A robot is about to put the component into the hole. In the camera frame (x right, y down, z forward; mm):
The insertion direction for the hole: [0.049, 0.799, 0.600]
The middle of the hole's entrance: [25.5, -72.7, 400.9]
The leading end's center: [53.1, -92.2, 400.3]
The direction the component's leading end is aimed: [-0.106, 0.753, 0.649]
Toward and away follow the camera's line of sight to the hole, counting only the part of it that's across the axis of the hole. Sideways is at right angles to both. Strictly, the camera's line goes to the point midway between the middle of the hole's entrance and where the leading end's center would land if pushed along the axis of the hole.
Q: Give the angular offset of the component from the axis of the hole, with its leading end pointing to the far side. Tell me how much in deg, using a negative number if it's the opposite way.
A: 3
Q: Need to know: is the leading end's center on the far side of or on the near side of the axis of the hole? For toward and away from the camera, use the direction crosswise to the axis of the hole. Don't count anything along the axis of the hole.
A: Far side
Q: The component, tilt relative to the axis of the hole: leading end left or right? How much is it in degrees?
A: Left, 9°
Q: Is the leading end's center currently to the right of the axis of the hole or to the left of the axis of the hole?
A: Right
